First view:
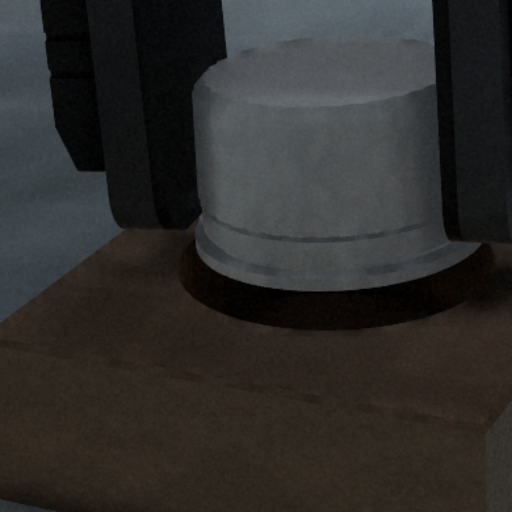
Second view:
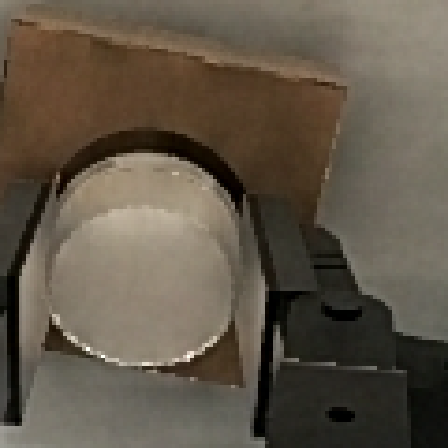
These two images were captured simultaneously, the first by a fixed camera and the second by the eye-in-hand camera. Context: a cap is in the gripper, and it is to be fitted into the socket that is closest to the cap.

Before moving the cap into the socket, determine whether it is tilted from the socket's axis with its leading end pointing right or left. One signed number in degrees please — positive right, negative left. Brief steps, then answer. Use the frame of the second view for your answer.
Leading end at x=146, y=243
10 mm back along its center line: x=144, y=268
If it were straight, that would be at x=142, y=267
The difference has a component of 2.7 px right
At about 6.56 px/mm, that's 2.7 / 6.56 = 0.4 mm
Its rear end leans asin(0.4 / 10) = 2° that way, so its leading end points left
Answer: -2
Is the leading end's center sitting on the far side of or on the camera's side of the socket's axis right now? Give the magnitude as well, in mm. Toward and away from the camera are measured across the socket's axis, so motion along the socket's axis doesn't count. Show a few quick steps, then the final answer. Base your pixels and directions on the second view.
The second view: leading end at x=146, y=243, socket at x=149, y=228
The first view: leading end at x=340, y=233, socket at x=335, y=261
Let g be the gap along the axis, d the offset away from the second view's camera, and s the offset to the right in the second view
s ≈ 0.0 mm
In the second view it looks 2.4 mm out along the axis: 0.36 g + 0.93 d = 2.4
In the first view it looks 2.9 mm out along the axis: 0.92 g + 0.36 d + 0.16 s = 2.9
Solving: g = 2.5 mm, d = 1.6 mm
Answer: 1.6 mm to the far side
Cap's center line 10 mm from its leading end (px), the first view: x=333, y=146
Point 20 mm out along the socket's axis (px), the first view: x=328, y=85
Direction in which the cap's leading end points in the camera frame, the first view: [0.08, 0.96, 0.28]
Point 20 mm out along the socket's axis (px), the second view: x=140, y=277
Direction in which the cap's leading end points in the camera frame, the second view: [-0.01, -0.15, 0.99]
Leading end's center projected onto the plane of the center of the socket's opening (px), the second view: x=147, y=237
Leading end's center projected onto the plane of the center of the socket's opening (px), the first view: x=341, y=255
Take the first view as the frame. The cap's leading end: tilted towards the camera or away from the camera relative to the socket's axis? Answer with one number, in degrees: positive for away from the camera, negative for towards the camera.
-1
